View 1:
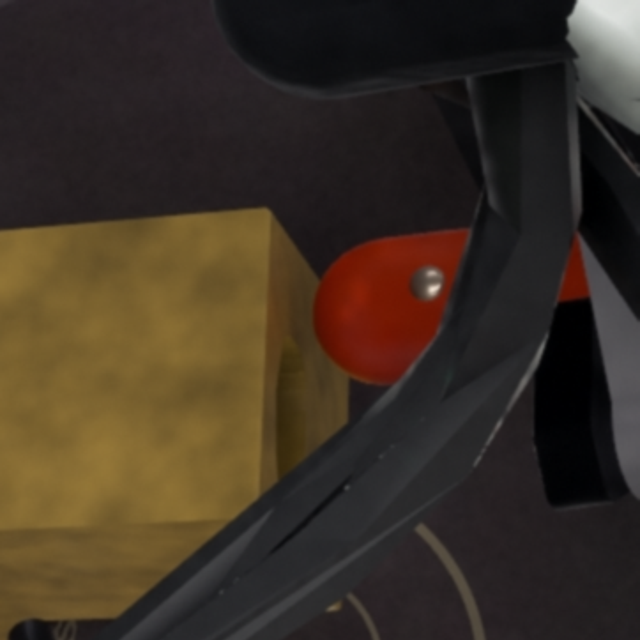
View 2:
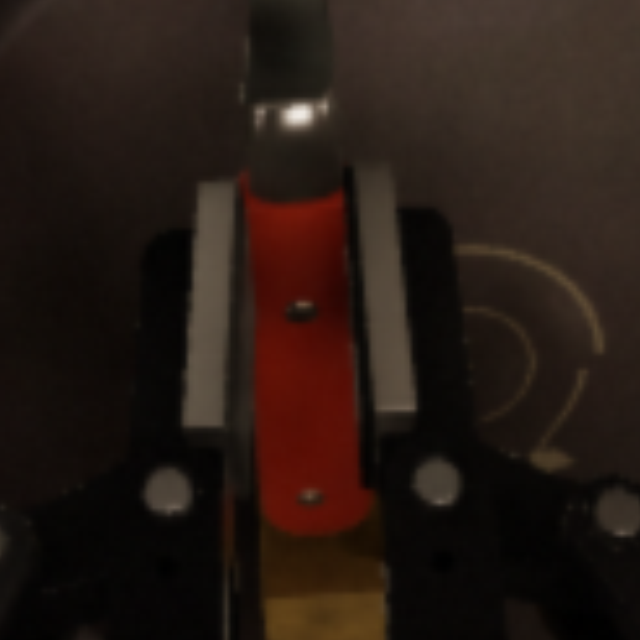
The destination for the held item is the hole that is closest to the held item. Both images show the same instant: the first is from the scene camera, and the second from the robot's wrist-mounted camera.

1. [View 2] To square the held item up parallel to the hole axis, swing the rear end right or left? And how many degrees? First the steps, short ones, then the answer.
Leading end at [318, 521]
50 mm back along its center line: [306, 357]
If it were straight, that would be at [311, 335]
The difference has a component of 3.7 px left
At about 6.75 px/mm, that's 3.7 / 6.75 = 0.5 mm
Its rear end leans asin(0.5 / 50) = 1° that way, so its leading end points right
So: 1° right
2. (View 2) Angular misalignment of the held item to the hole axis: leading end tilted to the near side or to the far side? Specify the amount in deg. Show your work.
Leading end at [318, 521]
50 mm back along its center line: [306, 357]
If it were straight, that would be at [311, 335]
The difference has a component of 21.9 px to the near side
At about 5.1 px/mm, that's 21.9 / 5.1 = 4.3 mm
Its rear end leans asin(4.3 / 50) = 5° that way, so its leading end points to the far side
So: 5° to the far side
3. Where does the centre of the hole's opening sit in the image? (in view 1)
[290, 422]
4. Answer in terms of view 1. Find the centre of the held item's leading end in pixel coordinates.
[315, 320]
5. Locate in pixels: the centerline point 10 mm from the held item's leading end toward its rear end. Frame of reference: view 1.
[388, 310]
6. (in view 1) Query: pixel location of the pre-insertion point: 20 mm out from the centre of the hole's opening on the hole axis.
[442, 413]
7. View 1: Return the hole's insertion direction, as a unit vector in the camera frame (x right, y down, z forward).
[-0.93, 0.06, 0.37]
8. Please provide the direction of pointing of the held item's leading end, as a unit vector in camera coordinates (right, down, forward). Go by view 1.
[-0.89, 0.10, 0.44]
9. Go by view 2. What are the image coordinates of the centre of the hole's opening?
[398, 526]
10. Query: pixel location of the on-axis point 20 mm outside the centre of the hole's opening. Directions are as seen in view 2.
[401, 461]
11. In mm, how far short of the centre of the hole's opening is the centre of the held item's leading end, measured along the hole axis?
2.7 mm
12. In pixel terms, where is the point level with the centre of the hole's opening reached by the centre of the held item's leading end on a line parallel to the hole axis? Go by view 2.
[319, 529]
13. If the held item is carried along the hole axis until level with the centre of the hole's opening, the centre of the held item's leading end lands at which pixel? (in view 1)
[295, 321]
